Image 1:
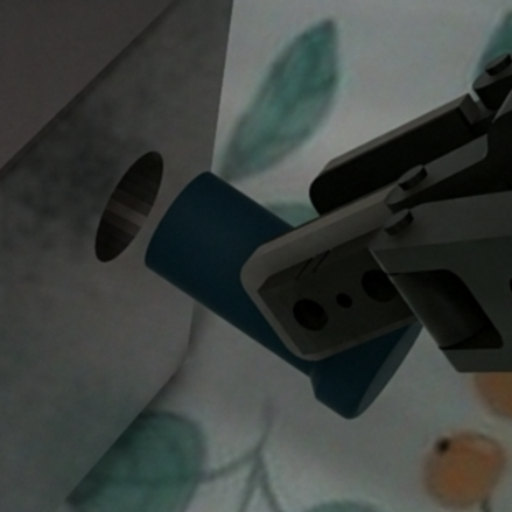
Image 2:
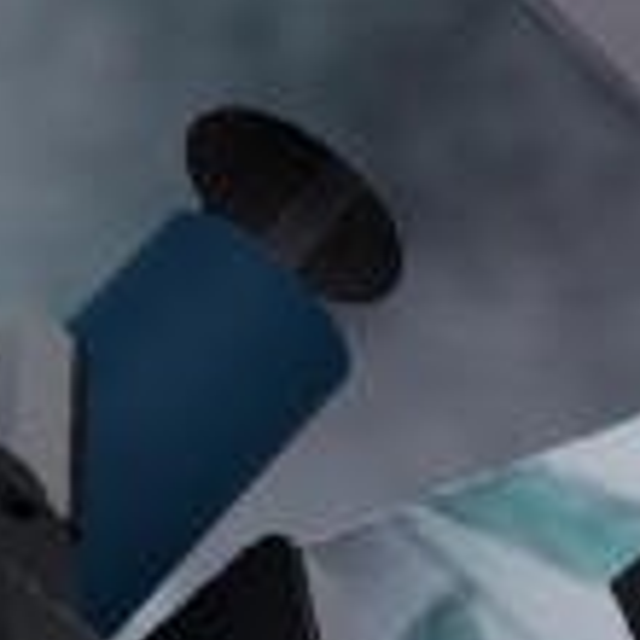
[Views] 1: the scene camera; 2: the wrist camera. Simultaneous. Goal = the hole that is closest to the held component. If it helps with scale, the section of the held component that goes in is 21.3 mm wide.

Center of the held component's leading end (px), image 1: (177, 218)
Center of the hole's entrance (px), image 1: (129, 206)
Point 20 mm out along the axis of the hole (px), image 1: (220, 254)
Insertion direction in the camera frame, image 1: [-0.84, -0.45, 0.29]
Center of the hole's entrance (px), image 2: (291, 208)
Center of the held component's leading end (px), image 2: (256, 297)
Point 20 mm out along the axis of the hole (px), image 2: (158, 365)
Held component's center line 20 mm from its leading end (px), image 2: (105, 460)
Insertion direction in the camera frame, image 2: [0.62, -0.72, 0.33]
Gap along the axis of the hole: 0.89 cm
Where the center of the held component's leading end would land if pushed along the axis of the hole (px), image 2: (314, 228)
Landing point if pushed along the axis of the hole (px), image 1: (137, 197)
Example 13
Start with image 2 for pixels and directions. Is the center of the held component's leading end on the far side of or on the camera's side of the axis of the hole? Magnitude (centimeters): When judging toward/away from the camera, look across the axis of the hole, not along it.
Far side, 0.02 cm
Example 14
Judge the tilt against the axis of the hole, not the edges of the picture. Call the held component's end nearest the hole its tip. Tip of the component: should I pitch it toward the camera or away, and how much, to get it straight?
Away, 8°
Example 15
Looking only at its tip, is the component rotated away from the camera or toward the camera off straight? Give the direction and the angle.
Toward the camera, 8°
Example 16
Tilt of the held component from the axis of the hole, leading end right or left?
Right
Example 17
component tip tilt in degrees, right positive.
2
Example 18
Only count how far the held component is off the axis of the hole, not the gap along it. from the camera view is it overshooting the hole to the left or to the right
to the right
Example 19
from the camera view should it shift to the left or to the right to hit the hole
to the left
